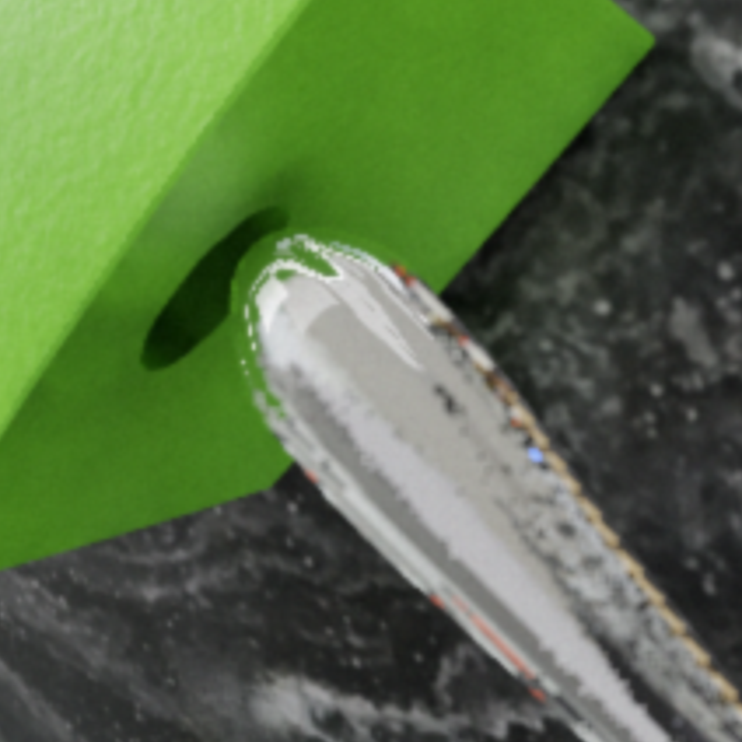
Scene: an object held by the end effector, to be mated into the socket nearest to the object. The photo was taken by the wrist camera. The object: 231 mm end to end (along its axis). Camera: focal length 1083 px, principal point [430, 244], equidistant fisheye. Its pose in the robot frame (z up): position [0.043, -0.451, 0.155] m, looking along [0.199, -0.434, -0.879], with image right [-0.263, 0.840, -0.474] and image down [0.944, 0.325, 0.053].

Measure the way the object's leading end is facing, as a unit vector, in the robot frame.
[-0.40, -0.92, -0.02]
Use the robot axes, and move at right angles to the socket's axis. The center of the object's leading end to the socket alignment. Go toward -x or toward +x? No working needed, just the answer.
+x
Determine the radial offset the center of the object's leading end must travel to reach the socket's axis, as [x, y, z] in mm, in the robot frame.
[8.0, -3.5, -3.0]
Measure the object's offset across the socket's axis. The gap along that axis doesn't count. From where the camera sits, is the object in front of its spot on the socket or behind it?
in front
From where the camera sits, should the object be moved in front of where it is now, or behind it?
behind
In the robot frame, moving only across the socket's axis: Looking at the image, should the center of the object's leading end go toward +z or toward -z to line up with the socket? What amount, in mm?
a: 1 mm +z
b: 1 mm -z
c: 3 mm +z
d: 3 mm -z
d
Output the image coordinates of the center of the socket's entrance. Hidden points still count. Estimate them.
[213, 291]
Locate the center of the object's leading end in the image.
[253, 251]
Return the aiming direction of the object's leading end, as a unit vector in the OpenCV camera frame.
[-0.66, -0.68, 0.34]
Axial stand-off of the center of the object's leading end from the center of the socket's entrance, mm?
3 mm
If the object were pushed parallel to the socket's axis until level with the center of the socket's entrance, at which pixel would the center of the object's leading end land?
[236, 232]
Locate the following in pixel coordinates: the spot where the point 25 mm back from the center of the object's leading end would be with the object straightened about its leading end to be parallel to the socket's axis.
[419, 436]
